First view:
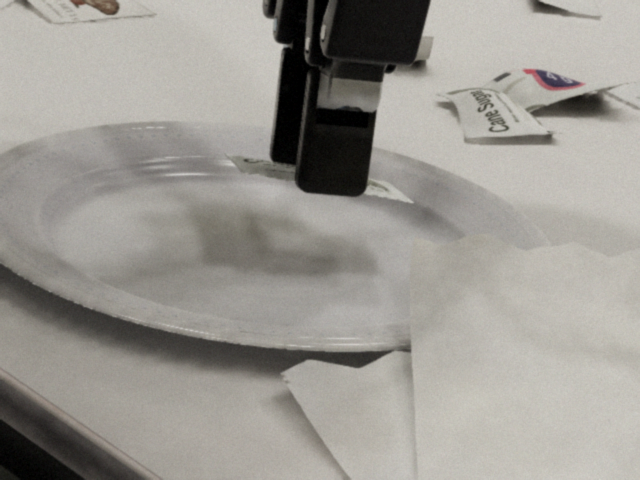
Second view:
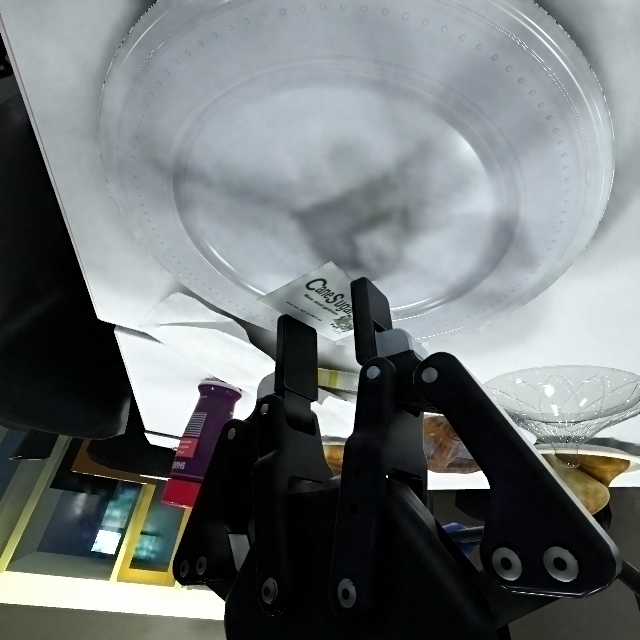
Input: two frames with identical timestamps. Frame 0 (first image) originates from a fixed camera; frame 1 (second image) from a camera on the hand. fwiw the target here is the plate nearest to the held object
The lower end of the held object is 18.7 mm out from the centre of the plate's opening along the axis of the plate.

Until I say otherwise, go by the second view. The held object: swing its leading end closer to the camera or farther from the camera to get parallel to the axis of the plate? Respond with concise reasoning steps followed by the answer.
Leading end at (331, 307)
10 mm back along its center line: (334, 327)
If it were straight, that would be at (328, 327)
The difference has a component of 0.4 px closer to the camera
At about 1.08 px/mm, that's 0.4 / 1.08 = 0.4 mm
Its rear end leans asin(0.4 / 10) = 2° that way, so its leading end points farther from the camera
So: closer
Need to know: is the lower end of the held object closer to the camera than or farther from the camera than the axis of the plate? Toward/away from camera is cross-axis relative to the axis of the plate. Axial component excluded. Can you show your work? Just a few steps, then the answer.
The second view: leading end at (331, 307), plate at (336, 251)
The first view: leading end at (317, 179), plate at (262, 221)
Let g be the gap along the axis, d the offset away from the second view's camera, and s the offset to the right in the second view
s ≈ 1.8 mm
In the second view it looks 24.8 mm out along the axis: 0.77 g + 0.64 d = 24.8
In the first view it looks 15.2 mm out along the axis: 0.93 g - 0.17 d + 0.31 s = 15.2
Solving: g = 18.7 mm, d = 16.2 mm
So: farther
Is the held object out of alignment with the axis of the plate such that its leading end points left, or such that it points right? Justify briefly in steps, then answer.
Leading end at (331, 307)
10 mm back along its center line: (334, 327)
If it were straight, that would be at (328, 327)
The difference has a component of 5.2 px right
At about 2.31 px/mm, that's 5.2 / 2.31 = 2.3 mm
Its rear end leans asin(2.3 / 10) = 13° that way, so its leading end points left
So: left
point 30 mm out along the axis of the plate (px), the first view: (274, 132)
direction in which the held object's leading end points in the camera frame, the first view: [-0.21, 0.97, 0.15]
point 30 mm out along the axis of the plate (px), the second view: (327, 310)
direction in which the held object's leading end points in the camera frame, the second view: [-0.09, -0.86, 0.50]
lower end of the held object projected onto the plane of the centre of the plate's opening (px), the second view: (336, 274)
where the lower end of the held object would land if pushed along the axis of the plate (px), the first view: (309, 234)
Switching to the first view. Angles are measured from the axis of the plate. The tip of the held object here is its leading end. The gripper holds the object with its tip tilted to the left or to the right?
The tip is tilted to the left.
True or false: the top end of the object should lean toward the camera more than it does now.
True
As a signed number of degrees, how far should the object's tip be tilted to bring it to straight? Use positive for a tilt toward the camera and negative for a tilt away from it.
-12°
